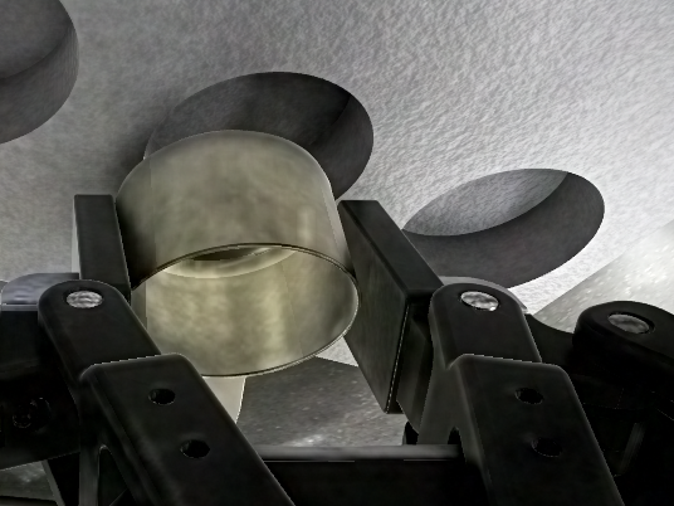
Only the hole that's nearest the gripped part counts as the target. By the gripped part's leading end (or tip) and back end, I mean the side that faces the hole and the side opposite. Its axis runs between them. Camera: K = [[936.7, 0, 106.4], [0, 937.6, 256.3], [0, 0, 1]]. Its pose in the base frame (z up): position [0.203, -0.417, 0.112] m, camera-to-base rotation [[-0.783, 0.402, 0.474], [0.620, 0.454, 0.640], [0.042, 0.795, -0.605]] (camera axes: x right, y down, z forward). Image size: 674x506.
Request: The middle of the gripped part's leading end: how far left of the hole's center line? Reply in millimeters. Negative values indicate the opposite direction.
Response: 8.1

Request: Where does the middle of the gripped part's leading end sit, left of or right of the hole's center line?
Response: left

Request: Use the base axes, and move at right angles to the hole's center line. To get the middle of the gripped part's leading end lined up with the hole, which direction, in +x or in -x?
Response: -x

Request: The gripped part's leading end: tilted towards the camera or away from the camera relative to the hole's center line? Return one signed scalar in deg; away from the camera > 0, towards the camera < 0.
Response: -1

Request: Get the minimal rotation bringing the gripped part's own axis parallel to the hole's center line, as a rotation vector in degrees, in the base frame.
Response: [1, 0, 0]

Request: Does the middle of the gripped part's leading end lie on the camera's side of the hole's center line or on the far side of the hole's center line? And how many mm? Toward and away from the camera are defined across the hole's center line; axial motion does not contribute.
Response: far side, 3.8 mm

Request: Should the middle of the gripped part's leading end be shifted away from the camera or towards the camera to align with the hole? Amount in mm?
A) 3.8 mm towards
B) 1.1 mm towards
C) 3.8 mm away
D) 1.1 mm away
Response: A

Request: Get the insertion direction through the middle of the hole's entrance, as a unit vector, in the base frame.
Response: [0.00, 0.00, -1.00]

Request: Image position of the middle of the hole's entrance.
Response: [257, 159]

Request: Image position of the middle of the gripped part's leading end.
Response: [218, 193]

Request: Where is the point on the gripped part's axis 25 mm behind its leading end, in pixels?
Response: [235, 306]

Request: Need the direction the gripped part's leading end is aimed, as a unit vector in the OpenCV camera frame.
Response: [-0.04, -0.80, 0.59]

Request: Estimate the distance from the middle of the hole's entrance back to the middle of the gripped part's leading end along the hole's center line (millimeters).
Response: 3.3 mm

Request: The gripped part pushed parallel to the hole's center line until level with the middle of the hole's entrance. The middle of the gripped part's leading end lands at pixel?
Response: [216, 180]

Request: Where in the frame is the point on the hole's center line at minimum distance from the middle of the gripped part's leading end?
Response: [259, 172]
